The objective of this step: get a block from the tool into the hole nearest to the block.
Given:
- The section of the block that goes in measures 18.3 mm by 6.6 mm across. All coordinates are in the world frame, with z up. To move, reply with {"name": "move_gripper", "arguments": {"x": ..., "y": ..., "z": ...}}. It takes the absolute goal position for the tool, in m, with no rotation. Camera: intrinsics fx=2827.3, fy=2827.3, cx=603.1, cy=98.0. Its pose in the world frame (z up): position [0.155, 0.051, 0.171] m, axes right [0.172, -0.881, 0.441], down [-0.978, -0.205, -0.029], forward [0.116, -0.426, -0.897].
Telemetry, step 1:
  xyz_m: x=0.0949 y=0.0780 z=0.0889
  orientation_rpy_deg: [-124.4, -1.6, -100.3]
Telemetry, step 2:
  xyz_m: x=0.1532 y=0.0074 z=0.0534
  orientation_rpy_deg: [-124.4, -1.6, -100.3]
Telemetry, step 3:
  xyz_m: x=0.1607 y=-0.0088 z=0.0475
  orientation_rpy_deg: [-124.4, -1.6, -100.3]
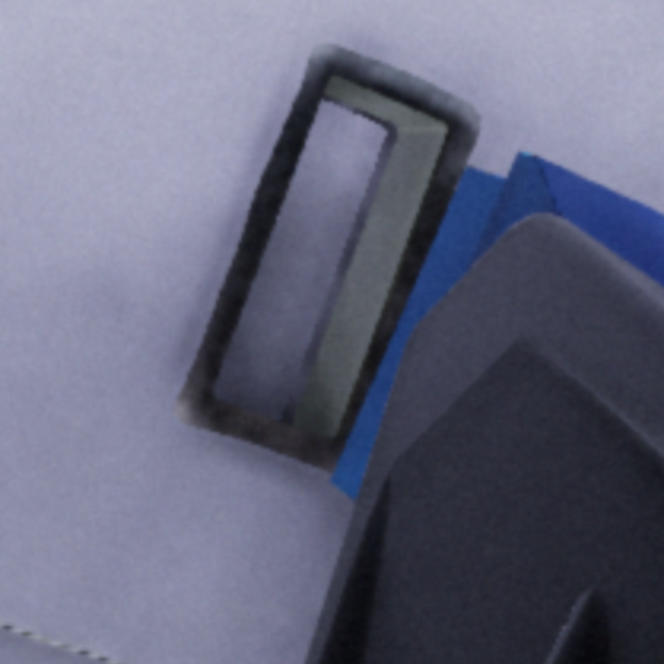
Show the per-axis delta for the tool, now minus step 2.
x=0.0075 y=-0.0162 z=-0.0059
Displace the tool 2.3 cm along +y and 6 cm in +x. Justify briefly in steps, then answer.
Now at x=0.1607 y=-0.0088 z=0.0475
Move by x=0.0600 y=0.0230 z=0.0000
x: 0.1607 + 0.0600 = 0.2207
y: -0.0088 + 0.0230 = 0.0142
z: 0.0475 + 0.0000 = 0.0475
Final answer: {"name": "move_gripper", "arguments": {"x": 0.2207, "y": 0.0142, "z": 0.0475}}
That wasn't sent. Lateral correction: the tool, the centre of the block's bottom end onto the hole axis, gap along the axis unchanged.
{"name": "move_gripper", "arguments": {"x": 0.1648, "y": -0.0072, "z": 0.0475}}
